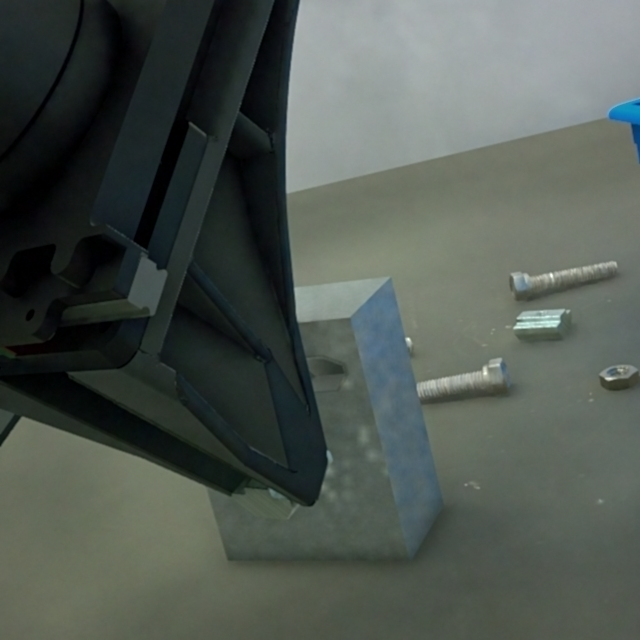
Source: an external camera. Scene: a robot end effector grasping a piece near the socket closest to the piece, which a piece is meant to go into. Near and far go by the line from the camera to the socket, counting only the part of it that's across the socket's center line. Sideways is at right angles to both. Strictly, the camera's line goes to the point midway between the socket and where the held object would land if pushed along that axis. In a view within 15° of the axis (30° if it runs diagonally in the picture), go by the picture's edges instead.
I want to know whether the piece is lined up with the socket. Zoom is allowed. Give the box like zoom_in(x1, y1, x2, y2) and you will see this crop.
zoom_in(220, 330, 460, 570)
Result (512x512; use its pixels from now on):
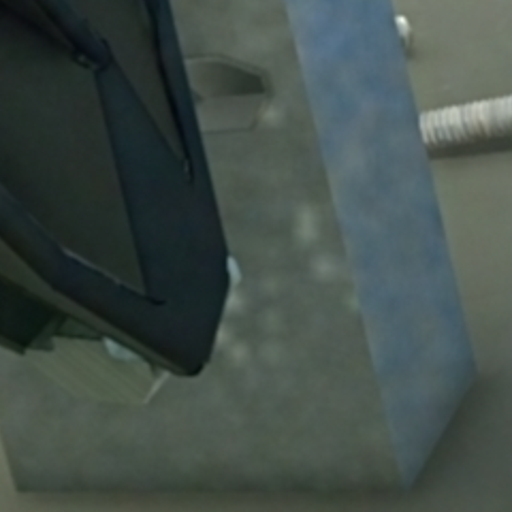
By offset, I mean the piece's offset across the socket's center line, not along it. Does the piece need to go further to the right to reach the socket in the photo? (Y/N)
N
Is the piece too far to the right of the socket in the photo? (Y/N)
Y
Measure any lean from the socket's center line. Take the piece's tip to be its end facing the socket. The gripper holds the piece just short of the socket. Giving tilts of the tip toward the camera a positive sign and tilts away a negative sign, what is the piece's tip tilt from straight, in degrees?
+16°
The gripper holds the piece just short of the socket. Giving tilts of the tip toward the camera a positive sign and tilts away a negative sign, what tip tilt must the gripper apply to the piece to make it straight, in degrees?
-16°
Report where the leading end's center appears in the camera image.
(178, 267)
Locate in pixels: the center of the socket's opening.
(200, 94)
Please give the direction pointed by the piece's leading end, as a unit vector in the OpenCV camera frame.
[0.51, -0.53, 0.68]
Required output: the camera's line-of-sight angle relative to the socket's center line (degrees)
34°
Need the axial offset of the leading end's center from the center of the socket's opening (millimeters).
36 mm
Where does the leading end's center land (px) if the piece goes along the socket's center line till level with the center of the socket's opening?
(285, 143)
